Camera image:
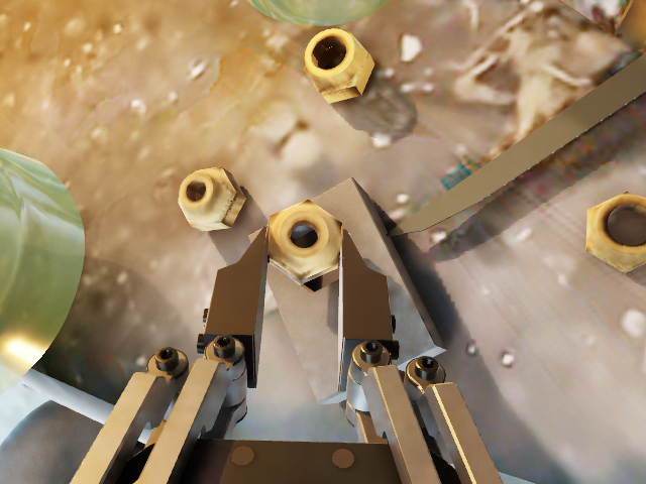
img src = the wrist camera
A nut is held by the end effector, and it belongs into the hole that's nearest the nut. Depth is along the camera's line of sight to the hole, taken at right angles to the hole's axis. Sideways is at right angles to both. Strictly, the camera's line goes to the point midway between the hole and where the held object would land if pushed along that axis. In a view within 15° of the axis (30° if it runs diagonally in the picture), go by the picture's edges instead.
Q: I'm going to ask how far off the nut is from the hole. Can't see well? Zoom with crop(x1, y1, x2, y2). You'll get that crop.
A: crop(230, 190, 370, 330)
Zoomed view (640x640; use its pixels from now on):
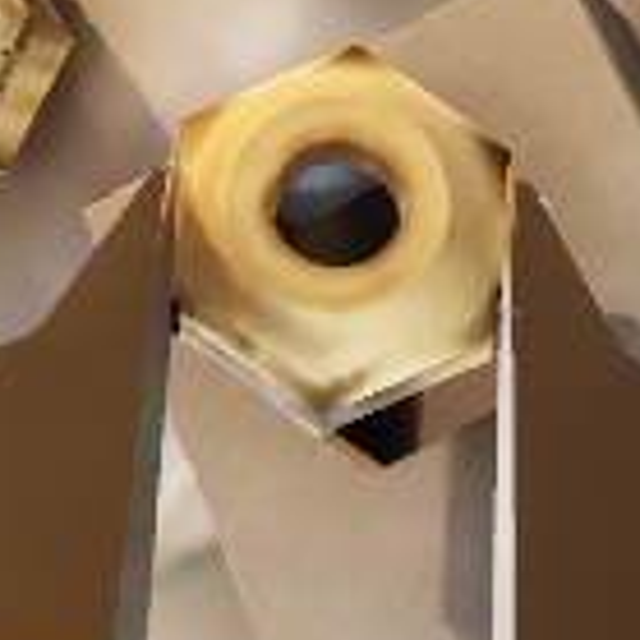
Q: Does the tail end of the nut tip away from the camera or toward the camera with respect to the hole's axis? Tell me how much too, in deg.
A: toward, 18°
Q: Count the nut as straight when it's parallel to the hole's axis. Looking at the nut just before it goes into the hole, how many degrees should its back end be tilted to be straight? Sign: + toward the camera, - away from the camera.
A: -18°
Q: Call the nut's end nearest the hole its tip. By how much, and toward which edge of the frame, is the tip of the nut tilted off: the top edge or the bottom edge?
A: 10° toward the bottom edge
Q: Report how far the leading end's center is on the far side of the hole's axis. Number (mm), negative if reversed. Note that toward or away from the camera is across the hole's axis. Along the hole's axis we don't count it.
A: 0.5
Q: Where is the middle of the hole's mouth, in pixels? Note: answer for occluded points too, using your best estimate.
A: x=390, y=290
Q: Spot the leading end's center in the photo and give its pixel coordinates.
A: x=337, y=256
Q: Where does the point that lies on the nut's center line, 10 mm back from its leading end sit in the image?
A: x=337, y=228
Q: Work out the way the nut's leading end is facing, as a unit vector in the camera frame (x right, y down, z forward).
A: [-0.03, 0.21, 0.98]
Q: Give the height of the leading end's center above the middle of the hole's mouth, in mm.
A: 11.1 mm
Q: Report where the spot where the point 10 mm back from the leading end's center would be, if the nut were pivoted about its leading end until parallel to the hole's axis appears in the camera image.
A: x=288, y=227
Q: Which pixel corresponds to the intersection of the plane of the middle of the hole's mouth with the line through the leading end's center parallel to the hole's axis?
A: x=386, y=286
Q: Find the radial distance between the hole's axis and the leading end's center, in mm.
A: 0.5 mm
